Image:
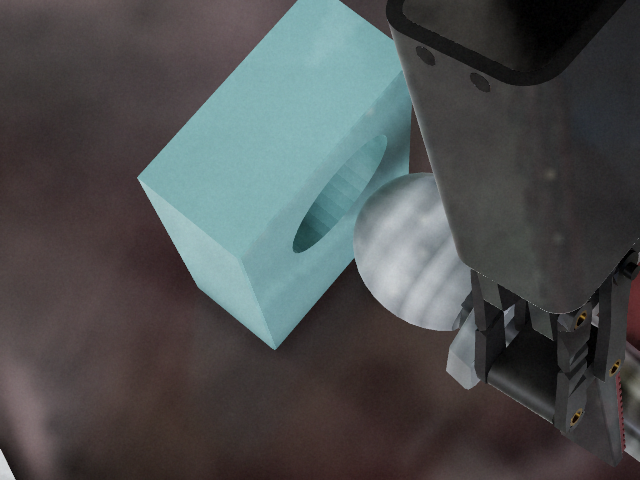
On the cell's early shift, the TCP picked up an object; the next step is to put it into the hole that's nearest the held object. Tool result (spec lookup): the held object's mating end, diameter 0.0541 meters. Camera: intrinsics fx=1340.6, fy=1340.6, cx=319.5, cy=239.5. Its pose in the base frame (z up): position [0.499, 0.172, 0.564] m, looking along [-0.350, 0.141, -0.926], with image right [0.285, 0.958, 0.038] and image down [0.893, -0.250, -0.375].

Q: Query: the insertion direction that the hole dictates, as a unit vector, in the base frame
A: [-0.83, -0.55, 0.00]

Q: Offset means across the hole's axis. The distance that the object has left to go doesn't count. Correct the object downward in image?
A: Yes

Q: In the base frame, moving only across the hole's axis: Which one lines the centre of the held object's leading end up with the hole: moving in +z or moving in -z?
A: -z

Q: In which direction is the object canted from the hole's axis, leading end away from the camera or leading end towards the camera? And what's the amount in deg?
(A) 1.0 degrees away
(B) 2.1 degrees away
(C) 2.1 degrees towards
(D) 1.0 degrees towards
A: B

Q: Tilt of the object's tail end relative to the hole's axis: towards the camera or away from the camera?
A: Towards

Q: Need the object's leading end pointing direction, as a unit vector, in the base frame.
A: [-0.84, -0.54, -0.03]
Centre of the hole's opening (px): (340, 194)
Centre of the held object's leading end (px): (369, 200)
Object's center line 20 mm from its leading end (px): (410, 233)
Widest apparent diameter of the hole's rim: 148 px
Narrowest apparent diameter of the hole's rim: 33 px
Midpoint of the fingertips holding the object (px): (624, 398)
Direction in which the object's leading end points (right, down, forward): [-0.76, -0.61, 0.25]
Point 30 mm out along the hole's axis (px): (403, 243)
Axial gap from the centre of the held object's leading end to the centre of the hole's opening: 10.5 mm
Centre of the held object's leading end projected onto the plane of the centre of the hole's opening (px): (347, 183)
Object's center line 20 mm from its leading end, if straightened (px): (411, 233)
